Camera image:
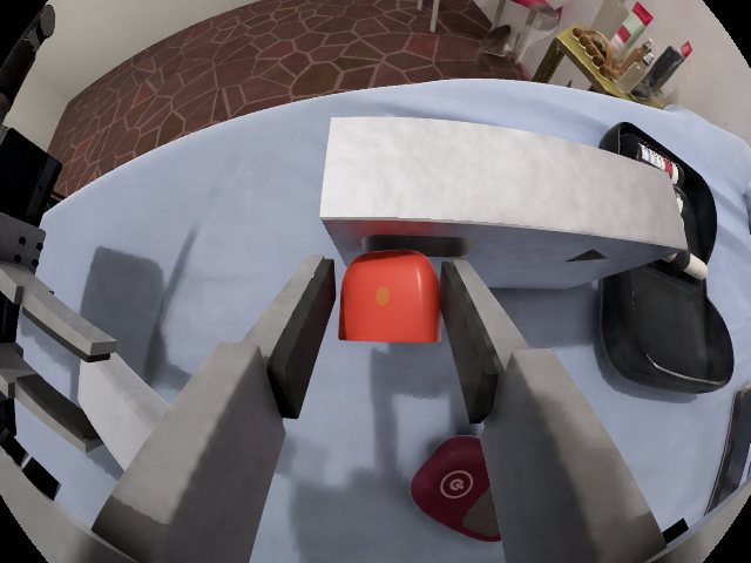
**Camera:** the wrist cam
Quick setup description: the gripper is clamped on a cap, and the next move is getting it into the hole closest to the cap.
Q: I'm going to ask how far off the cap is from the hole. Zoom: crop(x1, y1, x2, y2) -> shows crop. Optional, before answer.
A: crop(210, 160, 540, 490)
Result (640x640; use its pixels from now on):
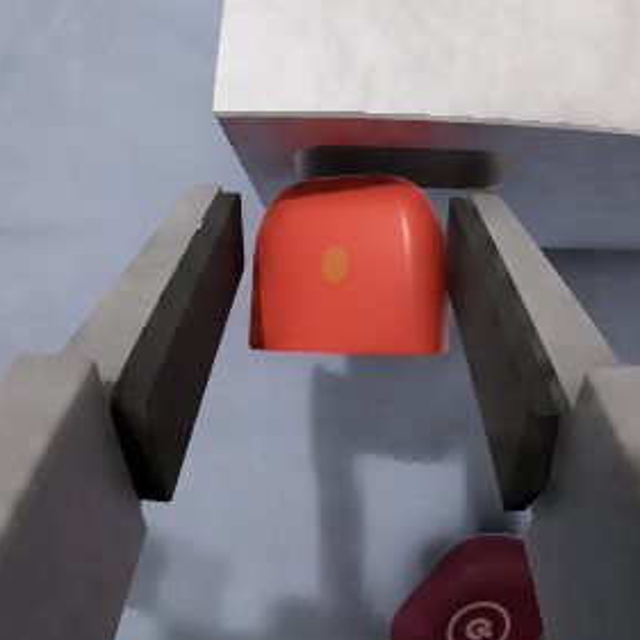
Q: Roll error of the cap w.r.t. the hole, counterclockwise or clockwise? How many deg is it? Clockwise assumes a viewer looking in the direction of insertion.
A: counterclockwise, 18°
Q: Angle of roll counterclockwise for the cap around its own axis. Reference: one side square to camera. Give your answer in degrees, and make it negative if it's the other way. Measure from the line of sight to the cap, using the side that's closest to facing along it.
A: 17
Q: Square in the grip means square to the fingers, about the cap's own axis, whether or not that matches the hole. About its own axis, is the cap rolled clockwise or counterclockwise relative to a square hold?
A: counterclockwise
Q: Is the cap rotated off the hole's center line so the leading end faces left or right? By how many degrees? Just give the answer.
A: 0°
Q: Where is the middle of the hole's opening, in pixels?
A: [404, 169]
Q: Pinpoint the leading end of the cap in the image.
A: [352, 182]
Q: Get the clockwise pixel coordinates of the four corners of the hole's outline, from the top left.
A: [290, 144], [529, 153], [491, 190], [299, 185]
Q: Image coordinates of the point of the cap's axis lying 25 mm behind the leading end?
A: [349, 348]
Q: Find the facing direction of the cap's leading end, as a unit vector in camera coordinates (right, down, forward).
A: [0.02, -0.98, 0.17]
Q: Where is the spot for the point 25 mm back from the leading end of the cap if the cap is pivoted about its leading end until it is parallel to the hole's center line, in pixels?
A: [348, 348]
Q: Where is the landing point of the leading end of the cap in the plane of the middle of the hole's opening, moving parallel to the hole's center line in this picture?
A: [352, 168]
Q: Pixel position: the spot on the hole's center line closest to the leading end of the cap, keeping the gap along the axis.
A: [404, 184]
